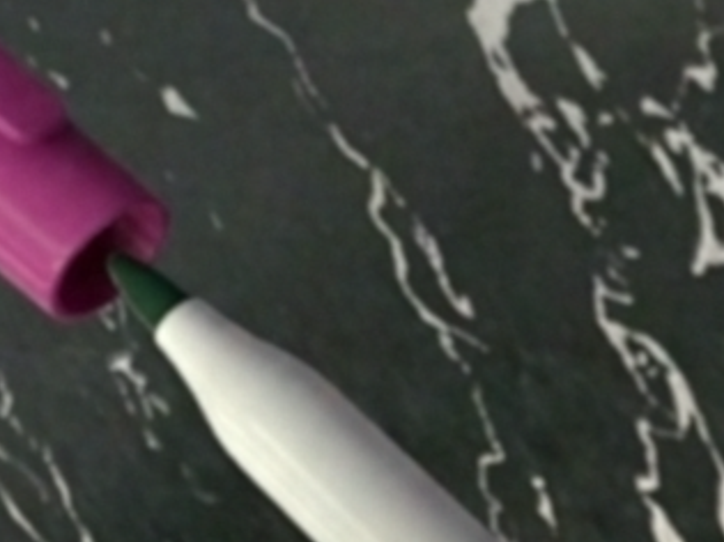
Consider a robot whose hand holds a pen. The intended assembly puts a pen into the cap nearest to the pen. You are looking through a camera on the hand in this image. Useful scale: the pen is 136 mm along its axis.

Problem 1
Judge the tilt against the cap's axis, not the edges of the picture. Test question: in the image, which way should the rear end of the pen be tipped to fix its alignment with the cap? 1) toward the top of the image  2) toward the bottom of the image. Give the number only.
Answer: 1

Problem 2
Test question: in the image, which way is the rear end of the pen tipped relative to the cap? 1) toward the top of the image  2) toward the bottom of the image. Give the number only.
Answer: 2
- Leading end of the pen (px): x=112, y=255
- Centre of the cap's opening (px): x=111, y=261
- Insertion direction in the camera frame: [-0.77, -0.62, 0.16]
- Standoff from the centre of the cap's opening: 0.2 mm
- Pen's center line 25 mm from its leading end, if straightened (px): x=375, y=481

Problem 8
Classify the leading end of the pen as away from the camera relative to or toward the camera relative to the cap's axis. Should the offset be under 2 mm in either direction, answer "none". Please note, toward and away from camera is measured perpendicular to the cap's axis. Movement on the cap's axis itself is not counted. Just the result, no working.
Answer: none
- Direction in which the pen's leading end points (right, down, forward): [-0.73, -0.66, 0.17]
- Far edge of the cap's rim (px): x=133, y=280
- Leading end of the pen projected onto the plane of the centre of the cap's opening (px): x=109, y=253
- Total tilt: 3 degrees
